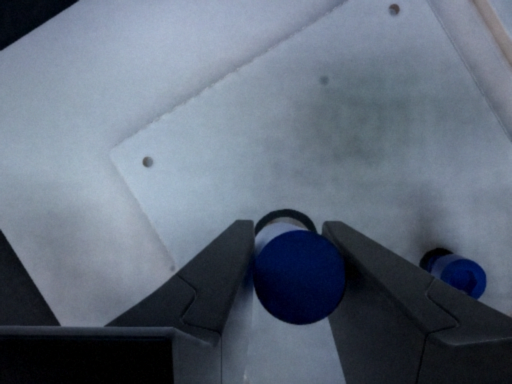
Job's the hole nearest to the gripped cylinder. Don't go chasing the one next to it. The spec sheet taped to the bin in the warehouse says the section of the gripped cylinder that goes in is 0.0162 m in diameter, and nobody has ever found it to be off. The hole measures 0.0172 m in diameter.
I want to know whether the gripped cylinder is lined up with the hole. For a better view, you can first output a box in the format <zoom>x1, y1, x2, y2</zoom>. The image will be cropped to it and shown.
<zoom>170, 180, 360, 370</zoom>
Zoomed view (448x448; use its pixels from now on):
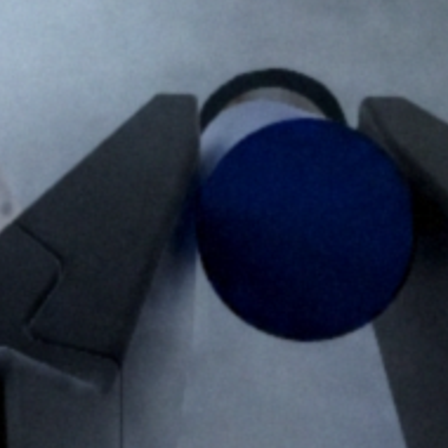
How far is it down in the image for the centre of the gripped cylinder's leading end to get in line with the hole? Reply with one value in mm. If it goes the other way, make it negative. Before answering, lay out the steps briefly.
Leading end at (262, 169), hole at (270, 150)
Gap along the axis ≈ 20.0 mm
Pushed straight in, it lands at (258, 143)
Its miss has a component of 7.5 px up in the image
Scale that way ≈ 7.38 px/mm
Offset = 7.5 / 7.38 = 1.0 mm
=> +1.0
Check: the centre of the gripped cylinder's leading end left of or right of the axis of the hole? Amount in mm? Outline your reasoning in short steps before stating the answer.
Leading end at (262, 169), hole at (270, 150)
Gap along the axis ≈ 20.0 mm
Pushed straight in, it lands at (258, 143)
Its miss has a component of 12.8 px left
Scale that way ≈ 7.43 px/mm
Offset = 12.8 / 7.43 = 1.7 mm
=> 1.7 mm left
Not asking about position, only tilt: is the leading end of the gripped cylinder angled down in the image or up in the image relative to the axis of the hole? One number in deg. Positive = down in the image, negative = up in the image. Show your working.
Leading end at (262, 169)
30 mm back along its center line: (283, 197)
If it were straight, that would be at (270, 227)
The difference has a component of 29.2 px up in the image
At about 11.01 px/mm, that's 29.2 / 11.01 = 2.7 mm
Its rear end leans asin(2.7 / 30) = 5° that way, so its leading end points down in the image
=> +5
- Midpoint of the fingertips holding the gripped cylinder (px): (260, 146)
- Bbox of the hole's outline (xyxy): [207, 87, 334, 213]
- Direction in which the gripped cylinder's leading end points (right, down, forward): [-0.01, 0.04, 1.00]
